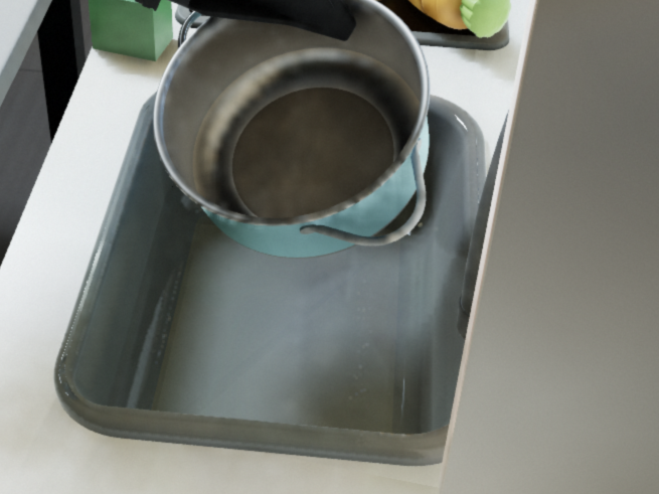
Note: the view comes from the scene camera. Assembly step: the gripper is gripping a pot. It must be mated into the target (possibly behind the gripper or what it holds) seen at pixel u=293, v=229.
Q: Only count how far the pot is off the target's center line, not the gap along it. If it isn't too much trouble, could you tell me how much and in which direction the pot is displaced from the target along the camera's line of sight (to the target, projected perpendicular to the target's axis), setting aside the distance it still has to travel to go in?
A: 24.0 mm away from the camera

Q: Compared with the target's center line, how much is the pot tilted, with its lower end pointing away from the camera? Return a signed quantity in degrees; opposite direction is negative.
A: 22

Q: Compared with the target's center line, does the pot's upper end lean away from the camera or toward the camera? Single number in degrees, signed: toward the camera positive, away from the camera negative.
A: 22

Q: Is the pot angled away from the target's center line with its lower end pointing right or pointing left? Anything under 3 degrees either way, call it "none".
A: Right

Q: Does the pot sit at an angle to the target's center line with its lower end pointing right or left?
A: Right

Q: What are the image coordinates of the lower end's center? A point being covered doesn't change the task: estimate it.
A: [312, 157]

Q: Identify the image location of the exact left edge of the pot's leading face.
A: [213, 164]

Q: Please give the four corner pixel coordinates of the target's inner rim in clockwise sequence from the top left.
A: [159, 76], [470, 100], [480, 442], [53, 402]

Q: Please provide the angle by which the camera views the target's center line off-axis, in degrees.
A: 48

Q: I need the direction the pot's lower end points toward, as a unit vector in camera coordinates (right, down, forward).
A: [0.21, 0.50, 0.84]

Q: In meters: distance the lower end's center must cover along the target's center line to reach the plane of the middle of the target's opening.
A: 0.0235 m

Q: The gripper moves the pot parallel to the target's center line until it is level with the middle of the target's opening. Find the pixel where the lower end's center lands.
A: [310, 196]
